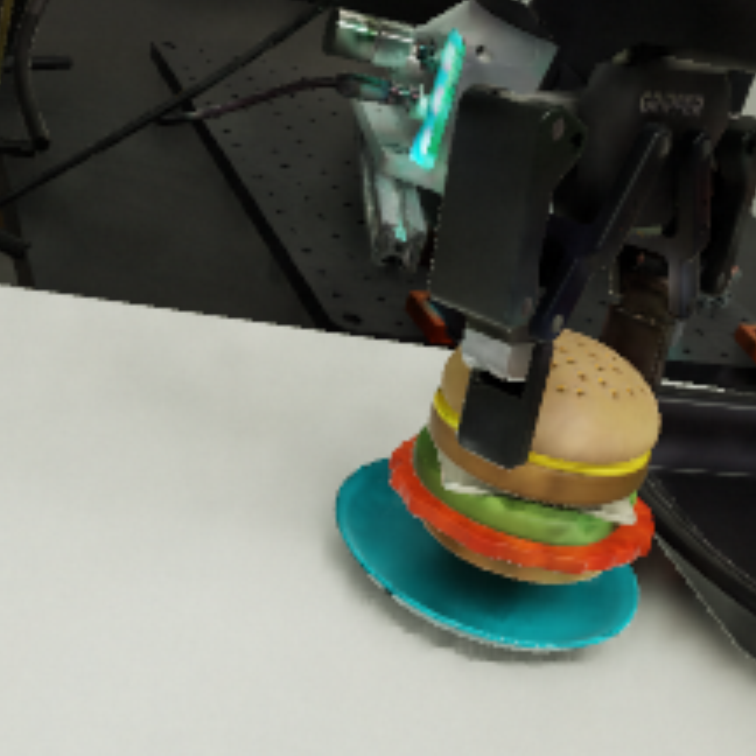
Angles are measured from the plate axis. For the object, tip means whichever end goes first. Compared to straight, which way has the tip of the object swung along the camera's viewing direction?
Toward the camera
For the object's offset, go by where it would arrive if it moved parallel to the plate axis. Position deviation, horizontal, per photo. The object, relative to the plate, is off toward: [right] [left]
Right
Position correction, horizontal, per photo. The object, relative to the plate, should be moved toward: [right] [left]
Left
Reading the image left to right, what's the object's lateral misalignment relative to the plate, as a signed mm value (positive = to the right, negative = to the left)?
+6.1 mm
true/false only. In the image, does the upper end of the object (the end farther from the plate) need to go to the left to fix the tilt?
false
